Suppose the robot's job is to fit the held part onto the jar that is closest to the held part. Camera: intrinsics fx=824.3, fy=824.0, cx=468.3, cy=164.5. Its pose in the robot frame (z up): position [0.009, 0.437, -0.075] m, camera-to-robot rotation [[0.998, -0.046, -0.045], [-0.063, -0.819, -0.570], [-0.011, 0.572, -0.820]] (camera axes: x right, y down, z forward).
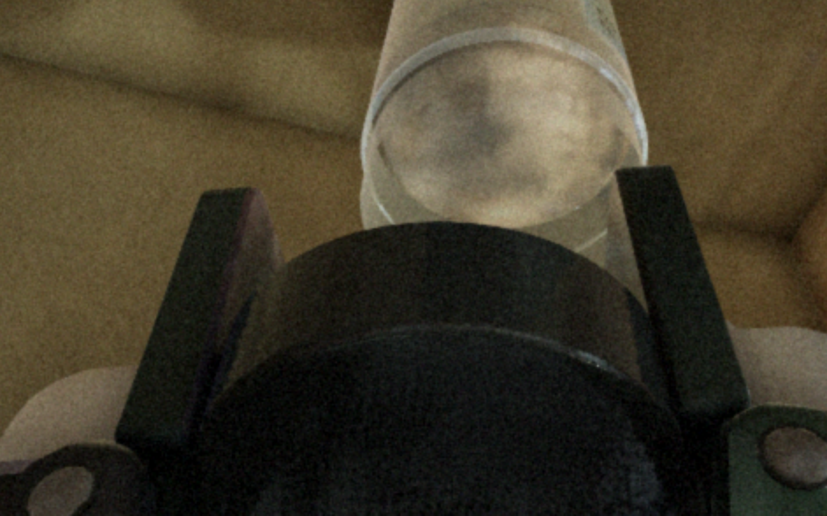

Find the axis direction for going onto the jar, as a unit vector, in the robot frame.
[0.00, 0.00, -1.00]
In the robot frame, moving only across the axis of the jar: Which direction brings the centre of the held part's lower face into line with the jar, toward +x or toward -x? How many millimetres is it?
6.8 mm +x
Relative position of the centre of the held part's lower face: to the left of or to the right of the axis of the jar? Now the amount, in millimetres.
7.0 mm left
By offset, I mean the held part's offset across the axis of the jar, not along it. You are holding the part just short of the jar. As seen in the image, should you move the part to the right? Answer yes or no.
Yes
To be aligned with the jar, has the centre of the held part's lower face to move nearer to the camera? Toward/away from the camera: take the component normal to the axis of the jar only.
no
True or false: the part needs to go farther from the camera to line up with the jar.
True
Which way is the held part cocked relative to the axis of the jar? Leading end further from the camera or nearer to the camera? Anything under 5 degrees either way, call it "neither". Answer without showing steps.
neither
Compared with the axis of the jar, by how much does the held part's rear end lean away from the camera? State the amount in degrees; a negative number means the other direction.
+1
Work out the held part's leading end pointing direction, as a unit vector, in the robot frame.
[0.00, 0.02, -1.00]
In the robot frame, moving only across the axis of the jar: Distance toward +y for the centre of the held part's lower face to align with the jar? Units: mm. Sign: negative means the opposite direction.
-2.7
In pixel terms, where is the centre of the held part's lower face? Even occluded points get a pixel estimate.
(444, 385)
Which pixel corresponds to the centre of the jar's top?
(504, 213)
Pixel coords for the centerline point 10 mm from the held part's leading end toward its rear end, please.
(441, 471)
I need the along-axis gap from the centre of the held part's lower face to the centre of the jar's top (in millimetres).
31.4
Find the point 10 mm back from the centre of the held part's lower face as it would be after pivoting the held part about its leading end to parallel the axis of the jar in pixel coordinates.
(441, 470)
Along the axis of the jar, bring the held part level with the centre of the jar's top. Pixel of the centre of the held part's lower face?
(453, 199)
